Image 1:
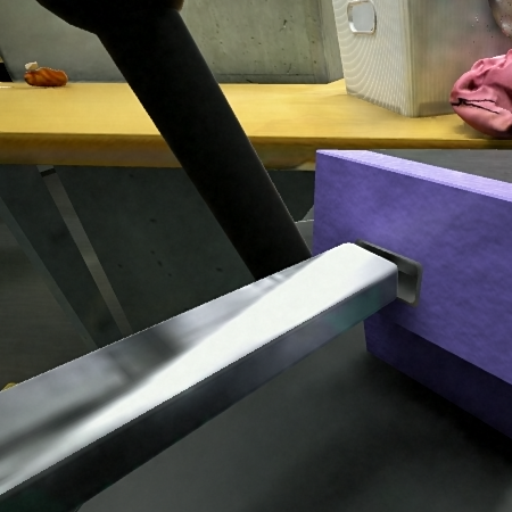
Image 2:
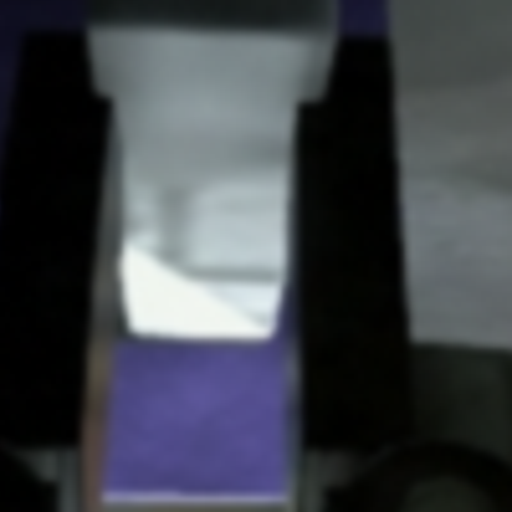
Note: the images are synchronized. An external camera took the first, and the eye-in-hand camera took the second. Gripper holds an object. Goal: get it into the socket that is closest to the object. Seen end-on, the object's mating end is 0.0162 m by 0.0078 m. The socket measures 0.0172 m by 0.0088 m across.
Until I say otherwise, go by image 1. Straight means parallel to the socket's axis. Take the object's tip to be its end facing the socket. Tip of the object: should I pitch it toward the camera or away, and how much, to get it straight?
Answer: Away, 4°
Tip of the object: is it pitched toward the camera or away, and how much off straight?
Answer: Toward, 4°
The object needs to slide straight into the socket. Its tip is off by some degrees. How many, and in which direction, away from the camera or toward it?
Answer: 4 degrees, toward the camera.
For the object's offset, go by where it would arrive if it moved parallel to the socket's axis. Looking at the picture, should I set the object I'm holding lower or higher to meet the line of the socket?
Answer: lower
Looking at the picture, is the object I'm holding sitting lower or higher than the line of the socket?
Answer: higher
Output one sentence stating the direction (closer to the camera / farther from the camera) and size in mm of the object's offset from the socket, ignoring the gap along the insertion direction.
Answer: The object is 1.7 mm farther from the camera.
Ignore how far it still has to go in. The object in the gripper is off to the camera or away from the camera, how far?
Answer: Away from the camera, 1.7 mm.
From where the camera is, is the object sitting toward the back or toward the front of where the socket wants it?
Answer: back
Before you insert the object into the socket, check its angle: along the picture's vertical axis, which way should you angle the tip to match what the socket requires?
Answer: Down
